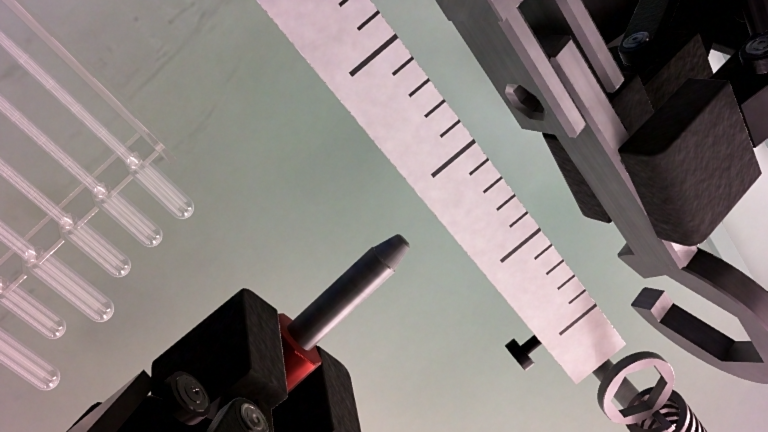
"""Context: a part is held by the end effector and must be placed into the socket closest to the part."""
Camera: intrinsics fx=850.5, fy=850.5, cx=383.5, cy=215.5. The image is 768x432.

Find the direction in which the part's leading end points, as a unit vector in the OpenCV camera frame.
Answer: [0.73, -0.68, -0.13]

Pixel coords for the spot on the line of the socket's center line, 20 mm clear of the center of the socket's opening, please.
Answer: [437, 202]

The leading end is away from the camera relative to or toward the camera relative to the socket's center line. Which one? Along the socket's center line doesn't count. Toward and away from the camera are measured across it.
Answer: away

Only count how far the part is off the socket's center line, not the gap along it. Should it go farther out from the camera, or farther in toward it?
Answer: Farther in toward the camera, 9 mm.

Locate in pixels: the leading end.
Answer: [404, 239]

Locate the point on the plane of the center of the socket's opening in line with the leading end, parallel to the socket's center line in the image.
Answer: [508, 121]

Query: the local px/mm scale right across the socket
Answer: 7.0

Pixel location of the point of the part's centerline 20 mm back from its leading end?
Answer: [306, 330]

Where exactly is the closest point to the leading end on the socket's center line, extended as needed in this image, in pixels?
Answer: [415, 228]

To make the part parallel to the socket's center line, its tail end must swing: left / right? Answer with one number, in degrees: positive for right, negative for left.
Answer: 6

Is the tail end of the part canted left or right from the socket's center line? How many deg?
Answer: left, 6 degrees

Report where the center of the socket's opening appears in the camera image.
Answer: [525, 102]

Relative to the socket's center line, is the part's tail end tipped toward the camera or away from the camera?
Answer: away

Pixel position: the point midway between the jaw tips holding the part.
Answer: [253, 355]
